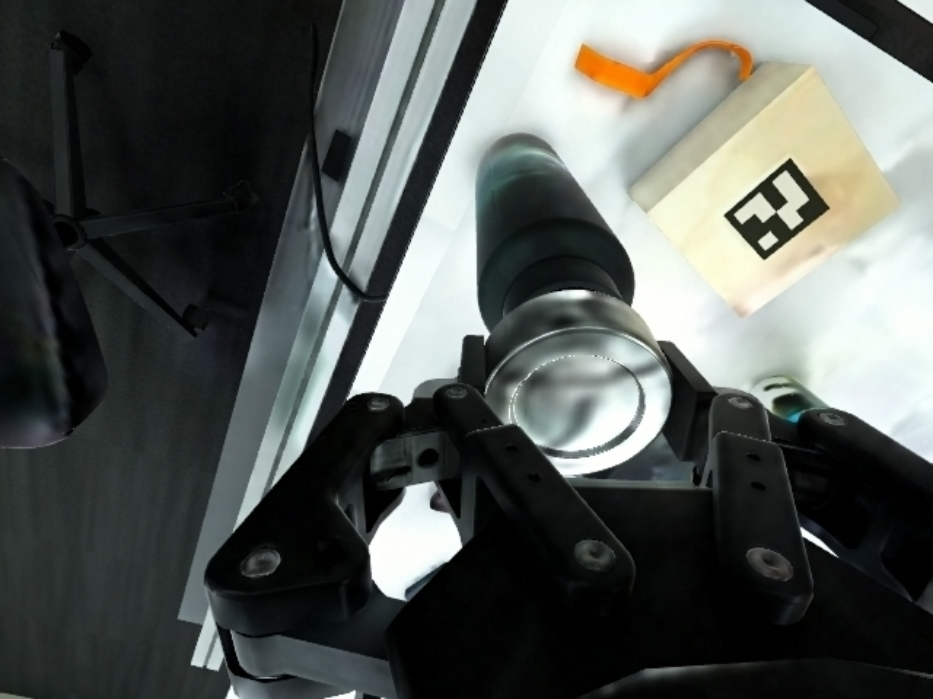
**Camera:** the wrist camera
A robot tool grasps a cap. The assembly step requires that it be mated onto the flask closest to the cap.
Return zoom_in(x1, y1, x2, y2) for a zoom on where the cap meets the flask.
zoom_in(390, 190, 670, 470)
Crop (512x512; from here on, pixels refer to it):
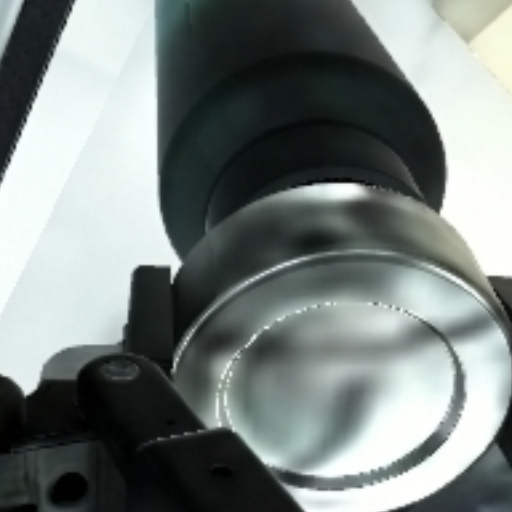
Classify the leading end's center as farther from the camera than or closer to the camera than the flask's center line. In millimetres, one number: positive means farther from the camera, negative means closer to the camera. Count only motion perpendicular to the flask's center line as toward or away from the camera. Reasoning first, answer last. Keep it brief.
Leading end at (321, 323), flask at (326, 270)
Gap along the axis ≈ 31.2 mm
Pushed straight on, it lands at (297, 240)
Its miss has a component of 37.3 px closer to the camera
Scale that way ≈ 4.07 px/mm
Offset = 37.3 / 4.07 = 9.2 mm
Answer: -9.2
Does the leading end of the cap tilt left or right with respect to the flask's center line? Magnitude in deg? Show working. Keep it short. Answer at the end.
Leading end at (321, 323)
20 mm back along its center line: (338, 395)
If it were straight, that would be at (340, 392)
The difference has a component of 2.6 px left
At about 6.33 px/mm, that's 2.6 / 6.33 = 0.4 mm
Its back end leans asin(0.4 / 20) = 1° that way, so its leading end points right
Answer: 1° right
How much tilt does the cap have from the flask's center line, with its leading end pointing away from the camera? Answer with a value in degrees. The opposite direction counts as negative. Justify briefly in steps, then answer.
Leading end at (321, 323)
20 mm back along its center line: (338, 395)
If it were straight, that would be at (340, 392)
The difference has a component of 2.1 px farther from the camera
At about 4.85 px/mm, that's 2.1 / 4.85 = 0.4 mm
Its back end leans asin(0.4 / 20) = 1° that way, so its leading end points closer to the camera
Answer: -1
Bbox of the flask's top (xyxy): [212, 165, 443, 362]
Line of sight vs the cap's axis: 36°
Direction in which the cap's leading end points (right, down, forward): [0.02, -0.55, 0.83]
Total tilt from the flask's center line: 2°
